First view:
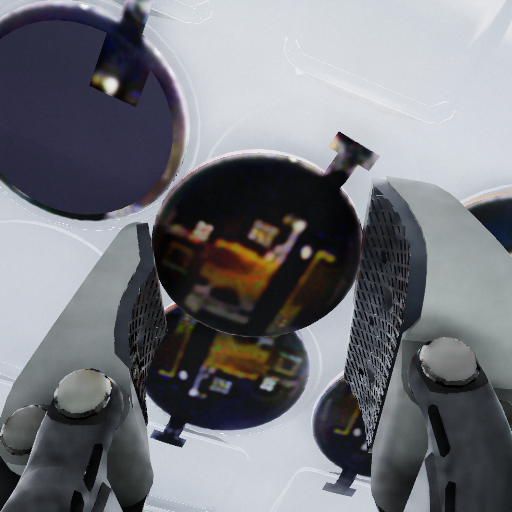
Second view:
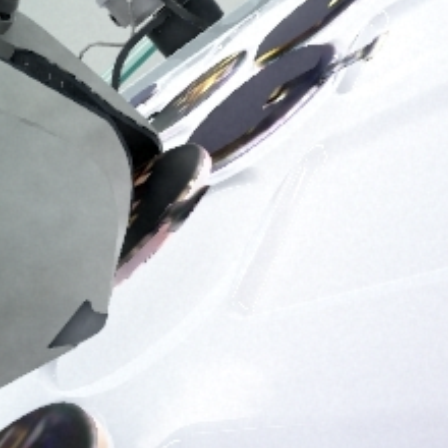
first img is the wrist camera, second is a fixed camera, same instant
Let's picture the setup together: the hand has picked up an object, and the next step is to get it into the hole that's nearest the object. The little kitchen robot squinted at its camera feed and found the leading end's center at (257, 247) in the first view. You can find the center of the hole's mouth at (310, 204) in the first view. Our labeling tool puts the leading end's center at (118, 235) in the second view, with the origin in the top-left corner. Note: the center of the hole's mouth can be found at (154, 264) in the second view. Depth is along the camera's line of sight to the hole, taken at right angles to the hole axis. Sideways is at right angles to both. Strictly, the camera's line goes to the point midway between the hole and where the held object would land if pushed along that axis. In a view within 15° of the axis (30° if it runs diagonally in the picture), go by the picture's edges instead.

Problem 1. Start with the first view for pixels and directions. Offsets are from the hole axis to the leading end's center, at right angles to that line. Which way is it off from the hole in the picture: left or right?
Left

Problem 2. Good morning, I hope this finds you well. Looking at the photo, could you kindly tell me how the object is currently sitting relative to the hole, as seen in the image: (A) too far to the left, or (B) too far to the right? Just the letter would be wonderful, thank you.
A

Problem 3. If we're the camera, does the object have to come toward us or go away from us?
toward us

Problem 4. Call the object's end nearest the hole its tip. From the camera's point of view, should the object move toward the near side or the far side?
Toward the near side.

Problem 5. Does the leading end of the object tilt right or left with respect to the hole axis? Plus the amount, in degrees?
1 degree left
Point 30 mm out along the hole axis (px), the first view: (319, 281)
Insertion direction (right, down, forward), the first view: [0.02, -0.52, 0.85]
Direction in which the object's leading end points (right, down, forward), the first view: [0.00, -0.51, 0.86]
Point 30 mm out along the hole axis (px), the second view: (30, 131)
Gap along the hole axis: 4.3 mm
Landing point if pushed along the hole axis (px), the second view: (133, 251)
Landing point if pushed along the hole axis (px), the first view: (257, 237)

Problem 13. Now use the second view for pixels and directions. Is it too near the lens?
No
